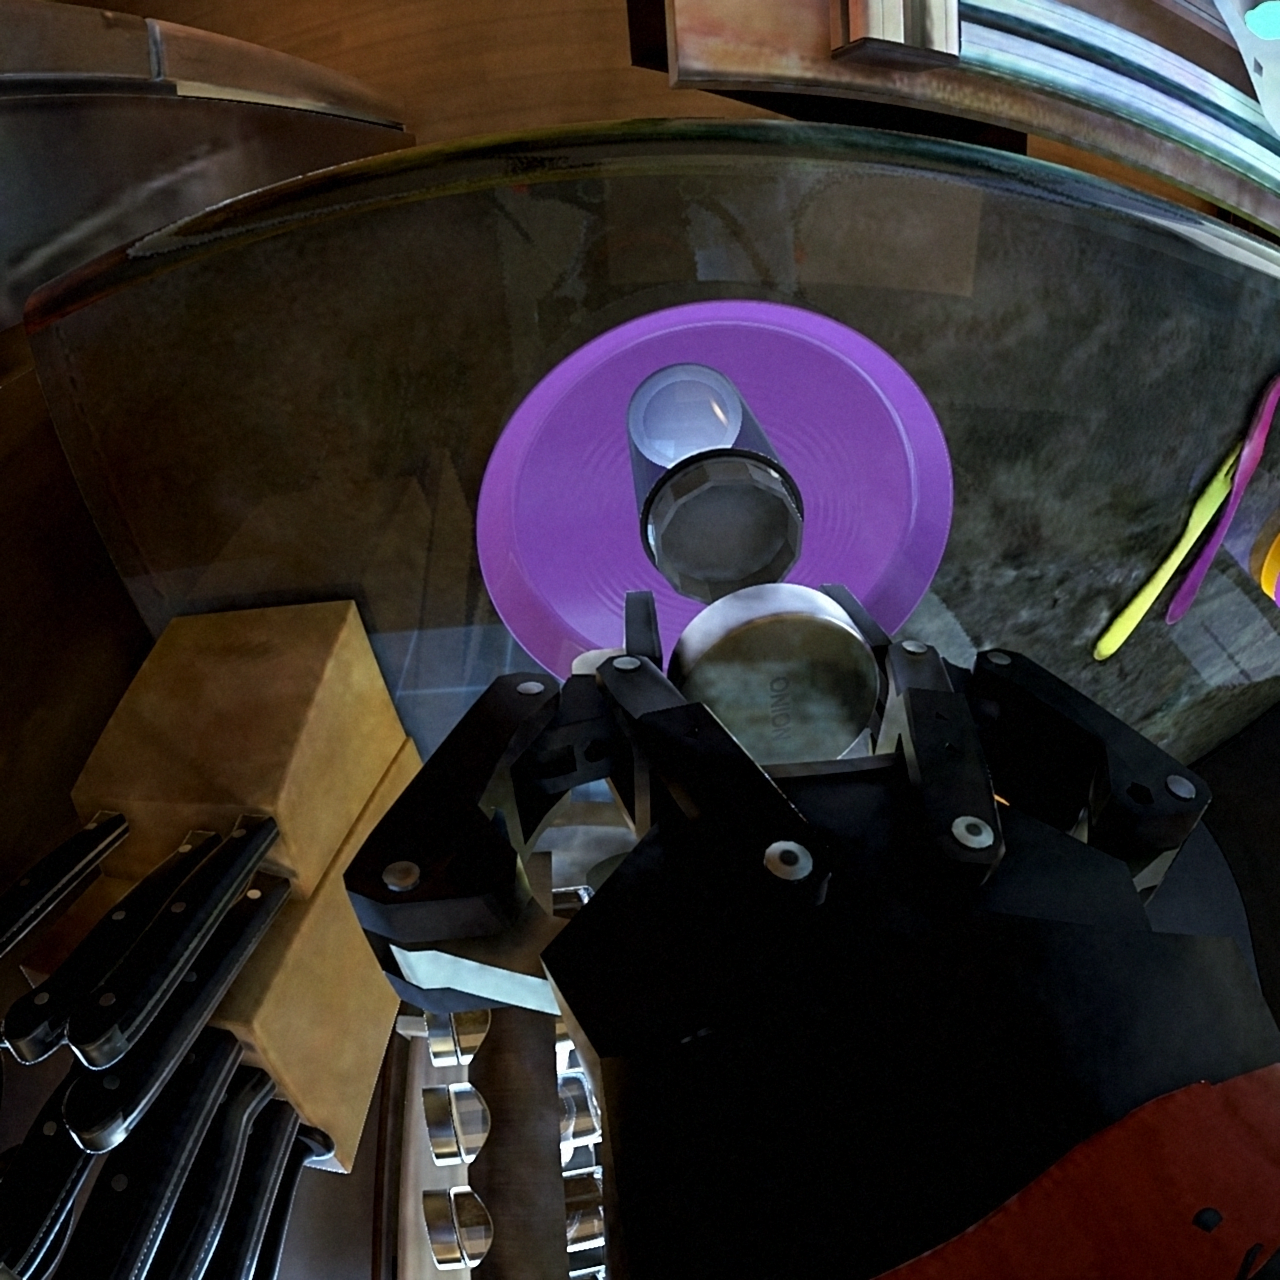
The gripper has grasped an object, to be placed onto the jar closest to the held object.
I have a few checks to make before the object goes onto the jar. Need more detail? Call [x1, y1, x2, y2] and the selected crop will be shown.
[500, 350, 970, 820]
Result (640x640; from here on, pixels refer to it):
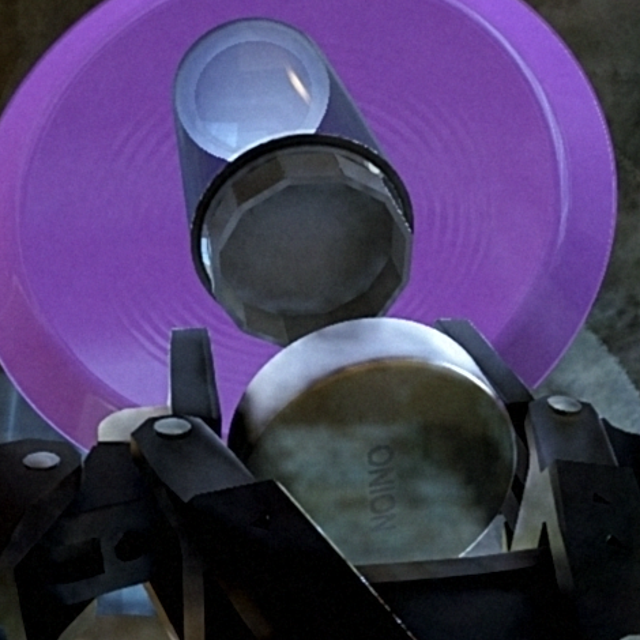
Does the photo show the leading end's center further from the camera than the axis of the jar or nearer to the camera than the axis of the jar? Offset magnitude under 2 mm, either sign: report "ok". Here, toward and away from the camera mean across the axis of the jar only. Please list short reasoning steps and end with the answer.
Leading end at x=362, y=441, jar at x=313, y=266
Gap along the axis ≈ 33.7 mm
Pushed straight on, it lands at x=324, y=318
Its miss has a component of 52.1 px further from the camera
Scale that way ≈ 4.42 px/mm
Offset = 52.1 / 4.42 = 11.8 mm
Final answer: Further
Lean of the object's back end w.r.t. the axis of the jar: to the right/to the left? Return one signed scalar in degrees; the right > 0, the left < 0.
4
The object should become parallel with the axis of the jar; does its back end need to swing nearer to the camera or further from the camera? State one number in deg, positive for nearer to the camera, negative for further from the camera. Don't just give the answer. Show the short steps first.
If it were straight, the object would be seen about 46° from end-on
It's seen about 36° from end-on
Its back end leans 46 - 36 = 10° nearer to the camera, so its leading end points further from the camera
Final answer: -10
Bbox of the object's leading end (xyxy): [227, 317, 490, 547]
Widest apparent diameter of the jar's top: 205 px
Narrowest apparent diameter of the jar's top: 170 px
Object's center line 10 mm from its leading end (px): x=377, y=478
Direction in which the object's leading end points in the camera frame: [-0.06, -0.50, 0.87]
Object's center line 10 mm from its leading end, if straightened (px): x=375, y=487
